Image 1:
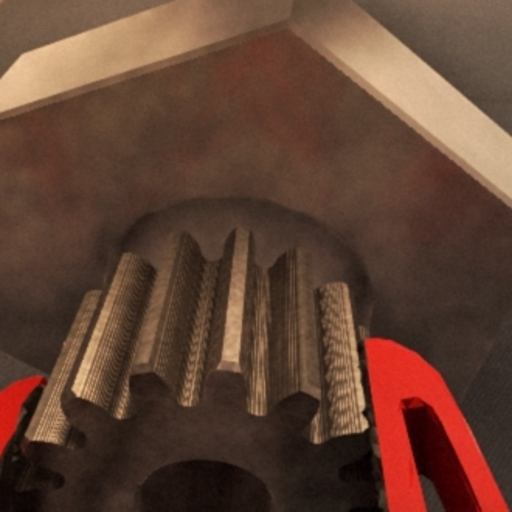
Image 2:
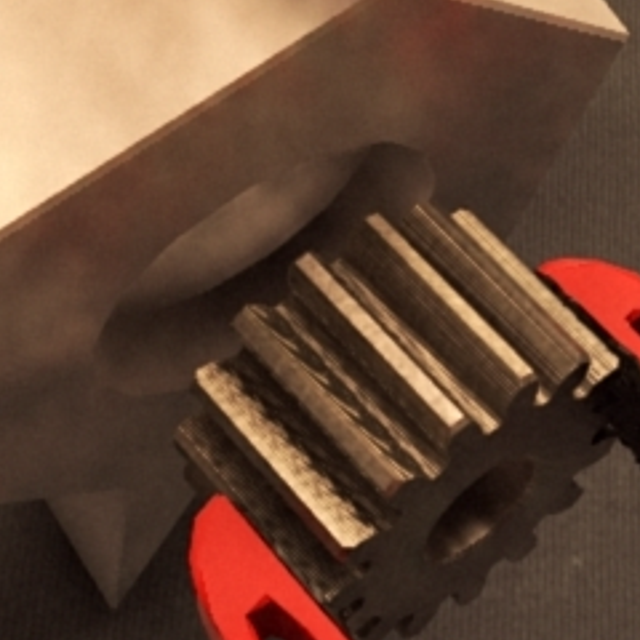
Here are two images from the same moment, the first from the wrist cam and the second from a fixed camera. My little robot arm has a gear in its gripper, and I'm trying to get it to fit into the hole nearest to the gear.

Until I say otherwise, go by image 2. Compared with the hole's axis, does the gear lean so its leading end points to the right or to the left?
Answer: left
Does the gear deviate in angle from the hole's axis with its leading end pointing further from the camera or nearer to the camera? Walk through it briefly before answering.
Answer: If it were straight, the gear would be seen about 70° from end-on
It's seen about 64° from end-on
Its rear end leans 70 - 64 = 6° nearer to the camera, so its leading end points further from the camera
Final answer: further
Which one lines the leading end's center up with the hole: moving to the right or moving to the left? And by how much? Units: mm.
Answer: 1.2 mm left
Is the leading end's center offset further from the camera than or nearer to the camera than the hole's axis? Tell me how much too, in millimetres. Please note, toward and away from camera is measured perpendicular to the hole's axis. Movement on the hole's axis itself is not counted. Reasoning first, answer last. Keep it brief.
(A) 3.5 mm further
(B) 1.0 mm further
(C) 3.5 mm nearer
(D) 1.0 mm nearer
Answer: Image 2: leading end at [331, 348], hole at [268, 273]
Image 1: leading end at [223, 349], hole at [237, 300]
Let g be the gap along the axis, d the offset away from image 2's camera, and s the offset to the right in image 2
s ≈ 1.2 mm
In image 2 it looks 10.5 mm out along the axis: 0.93 g + 0.38 d = 10.5
In image 1 it looks -0.8 mm across the axis (right is positive): 0.52 d + 0.85 s = -0.8
Solving: g = 12.7 mm, d = -3.5 mm
Final answer: C
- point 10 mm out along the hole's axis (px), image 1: [228, 350]
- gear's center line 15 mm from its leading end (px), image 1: [213, 432]
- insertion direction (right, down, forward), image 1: [0.10, -0.60, 0.80]
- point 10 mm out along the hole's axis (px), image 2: [315, 343]
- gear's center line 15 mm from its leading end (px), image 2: [418, 441]
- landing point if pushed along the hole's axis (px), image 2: [270, 258]
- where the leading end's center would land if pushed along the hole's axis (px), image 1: [235, 285]
